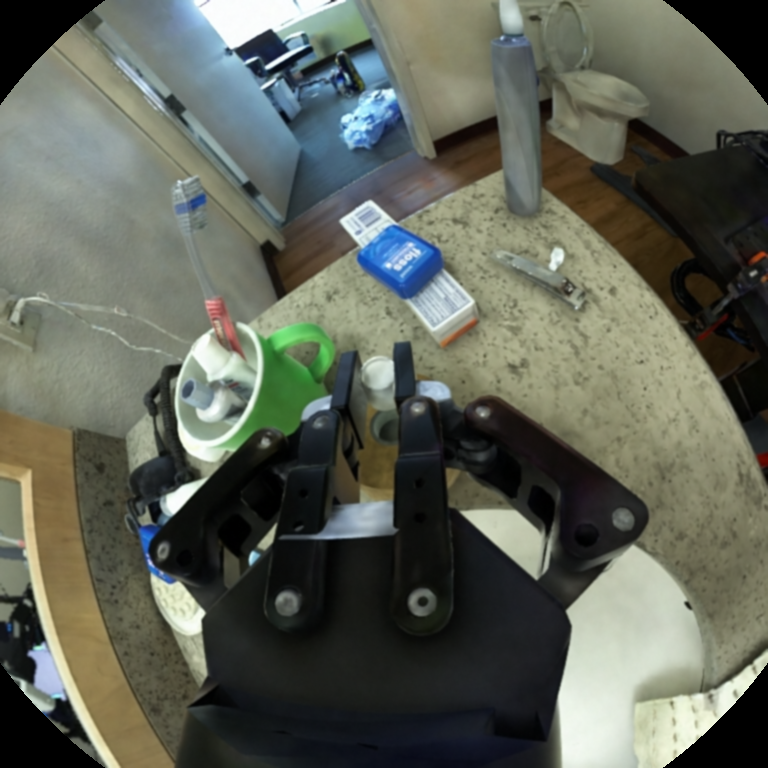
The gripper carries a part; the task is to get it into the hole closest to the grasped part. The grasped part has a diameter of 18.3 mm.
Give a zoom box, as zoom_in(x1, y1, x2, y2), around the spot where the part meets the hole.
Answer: zoom_in(320, 340, 440, 460)
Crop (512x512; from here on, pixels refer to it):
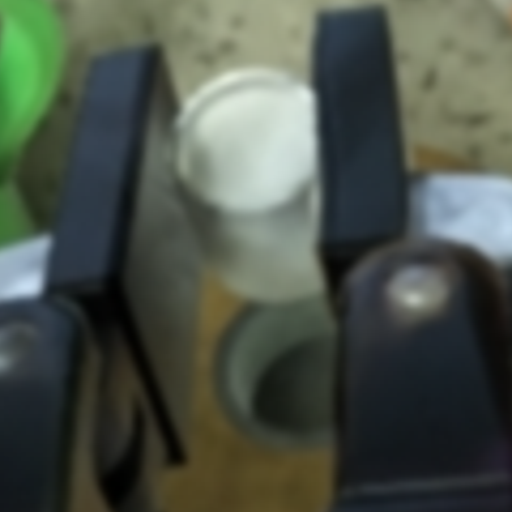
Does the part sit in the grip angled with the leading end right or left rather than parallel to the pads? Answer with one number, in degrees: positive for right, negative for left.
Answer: 0
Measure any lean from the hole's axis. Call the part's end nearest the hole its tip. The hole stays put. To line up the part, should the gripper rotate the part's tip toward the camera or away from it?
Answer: Rotate the tip 10° toward the camera.
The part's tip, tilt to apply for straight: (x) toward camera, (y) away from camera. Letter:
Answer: x
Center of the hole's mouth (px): (308,361)
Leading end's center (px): (282,223)
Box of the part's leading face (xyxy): [196, 144, 370, 305]
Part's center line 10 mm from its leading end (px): (264,182)
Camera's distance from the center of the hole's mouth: 16.9 cm
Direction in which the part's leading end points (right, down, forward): [0.18, 0.43, 0.89]
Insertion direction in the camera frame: [0.22, 0.58, 0.79]
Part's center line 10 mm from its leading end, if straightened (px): (260,166)
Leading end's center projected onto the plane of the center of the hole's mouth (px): (332,356)
